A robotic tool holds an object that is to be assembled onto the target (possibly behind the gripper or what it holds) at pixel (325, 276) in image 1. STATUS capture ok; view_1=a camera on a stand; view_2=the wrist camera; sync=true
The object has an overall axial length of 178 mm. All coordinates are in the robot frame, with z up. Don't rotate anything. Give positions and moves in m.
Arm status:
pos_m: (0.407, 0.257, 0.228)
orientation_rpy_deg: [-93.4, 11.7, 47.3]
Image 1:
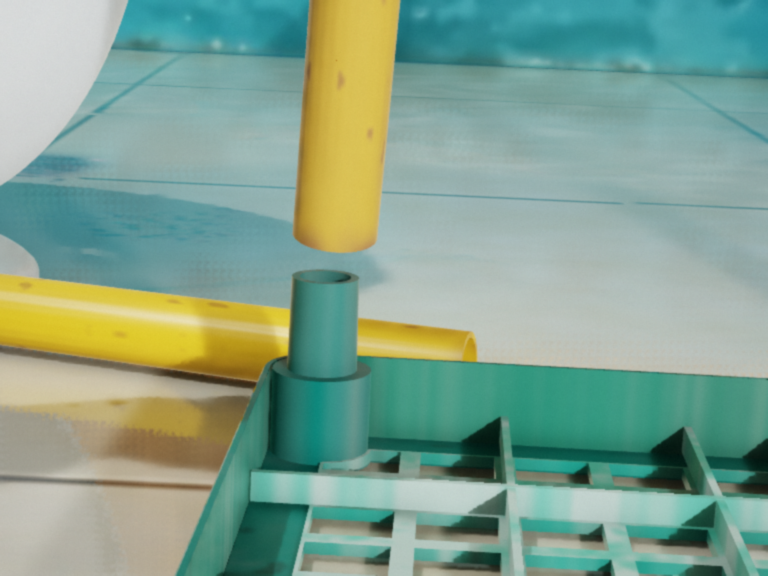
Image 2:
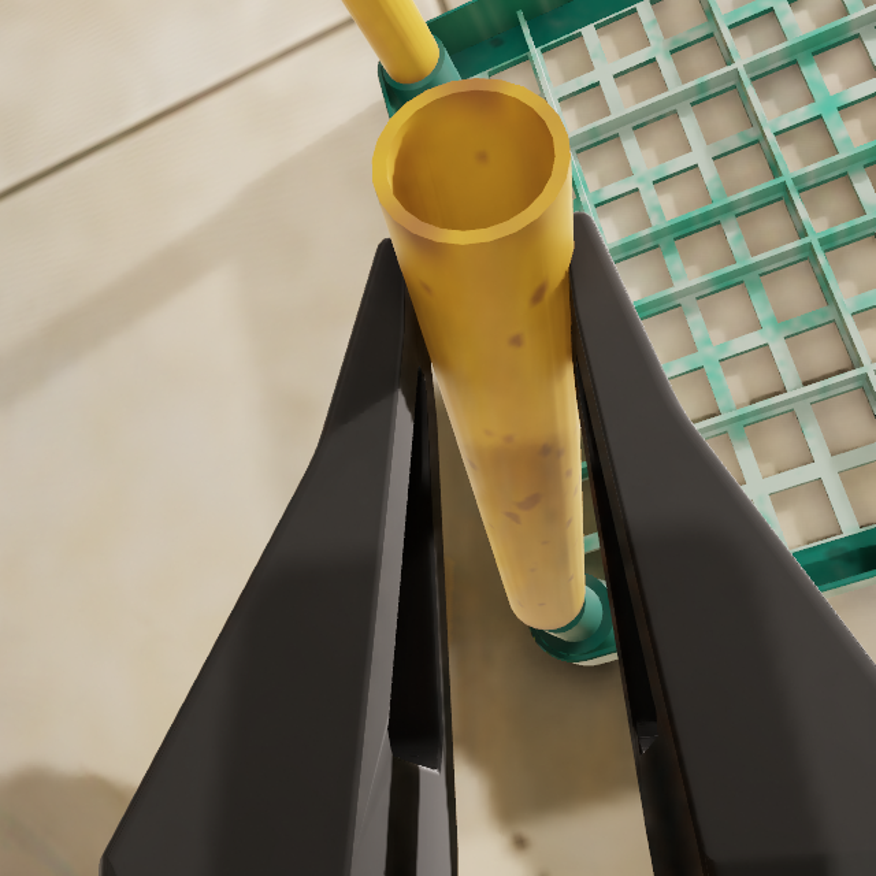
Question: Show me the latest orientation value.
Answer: [-93.4, 11.7, 47.3]

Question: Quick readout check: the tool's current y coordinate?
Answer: 0.257

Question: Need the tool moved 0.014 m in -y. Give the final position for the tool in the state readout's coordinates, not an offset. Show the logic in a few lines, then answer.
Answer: Now at (0.407, 0.257, 0.228)
Move by (0.000, -0.014, 0.000)
x: 0.407 + 0.000 = 0.407
y: 0.257 - 0.014 = 0.243
z: 0.228 + 0.000 = 0.228
So: (0.407, 0.243, 0.228)

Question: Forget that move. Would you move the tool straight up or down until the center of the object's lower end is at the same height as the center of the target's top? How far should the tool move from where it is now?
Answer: (0.000, 0.000, -0.010)
